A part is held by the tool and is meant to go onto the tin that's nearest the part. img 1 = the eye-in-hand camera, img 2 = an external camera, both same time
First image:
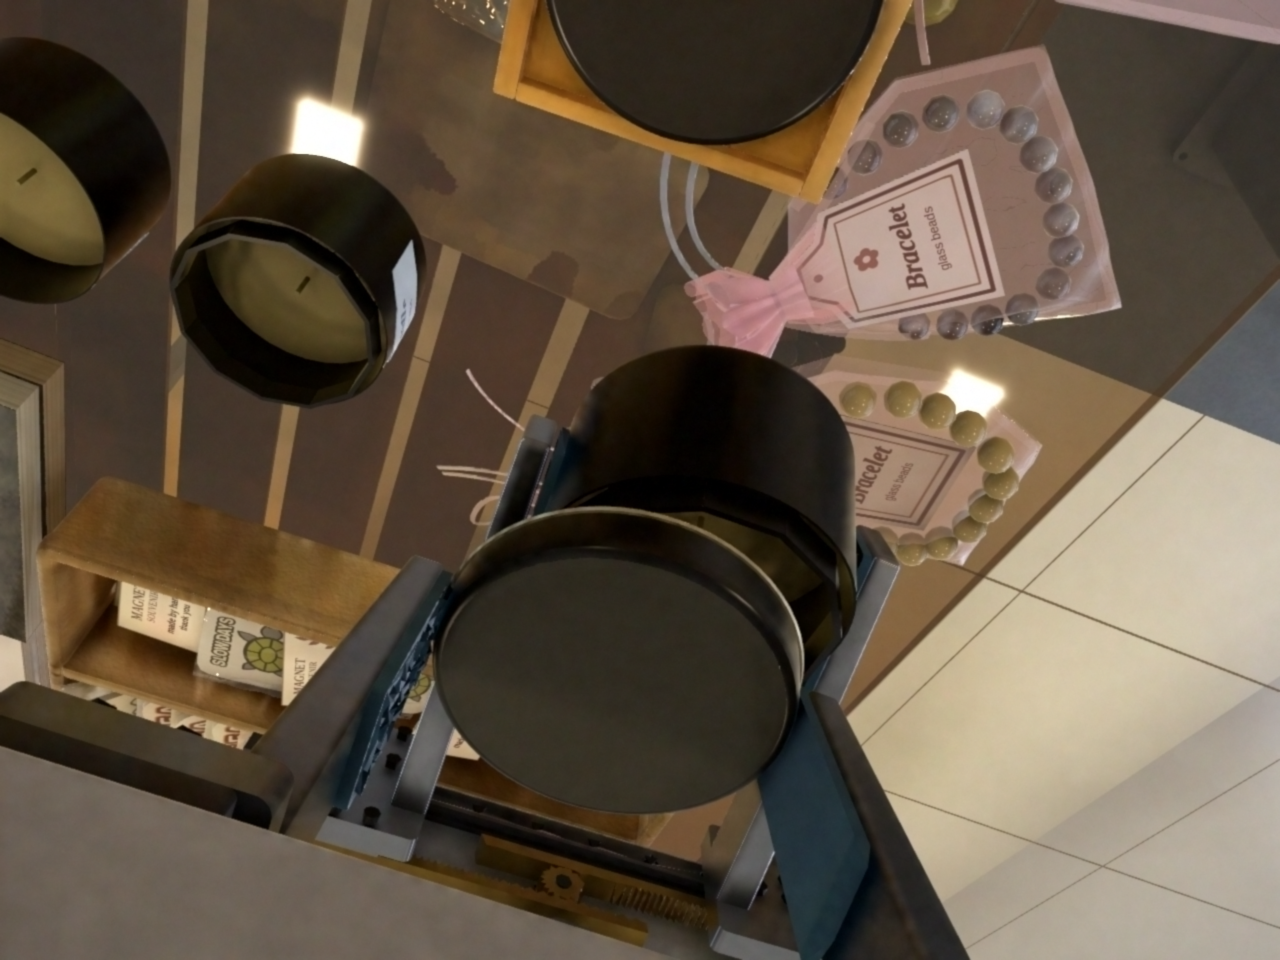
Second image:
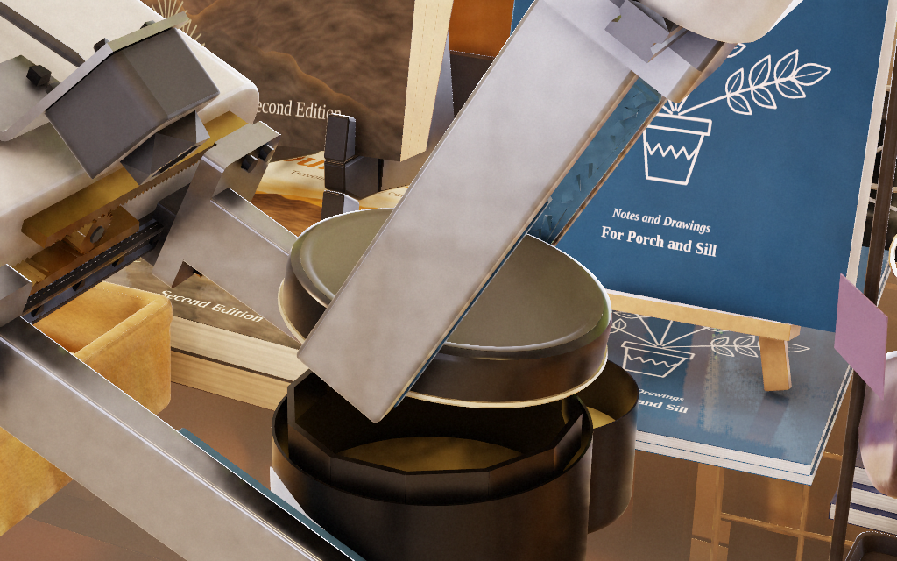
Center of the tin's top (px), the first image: (686, 615)
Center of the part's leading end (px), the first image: (619, 655)
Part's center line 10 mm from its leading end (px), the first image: (611, 694)
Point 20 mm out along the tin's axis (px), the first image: (673, 701)
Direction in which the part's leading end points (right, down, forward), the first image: [0.13, -0.54, 0.83]
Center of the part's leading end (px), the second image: (443, 320)
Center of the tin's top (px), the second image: (432, 398)
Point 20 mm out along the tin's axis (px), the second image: (433, 307)
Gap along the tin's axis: 12.0 mm
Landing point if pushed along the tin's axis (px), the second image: (442, 373)
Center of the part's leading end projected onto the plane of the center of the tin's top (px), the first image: (628, 606)
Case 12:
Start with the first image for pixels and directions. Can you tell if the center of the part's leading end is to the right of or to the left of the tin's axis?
Left
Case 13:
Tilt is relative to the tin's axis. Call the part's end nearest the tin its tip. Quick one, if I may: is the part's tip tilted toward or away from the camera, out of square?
Away
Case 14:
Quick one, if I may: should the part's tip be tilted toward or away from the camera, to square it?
Toward
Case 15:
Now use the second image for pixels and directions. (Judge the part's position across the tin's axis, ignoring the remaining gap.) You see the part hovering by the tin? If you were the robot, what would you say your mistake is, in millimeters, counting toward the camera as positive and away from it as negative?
-11.0 mm
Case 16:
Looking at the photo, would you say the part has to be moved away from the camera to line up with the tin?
No
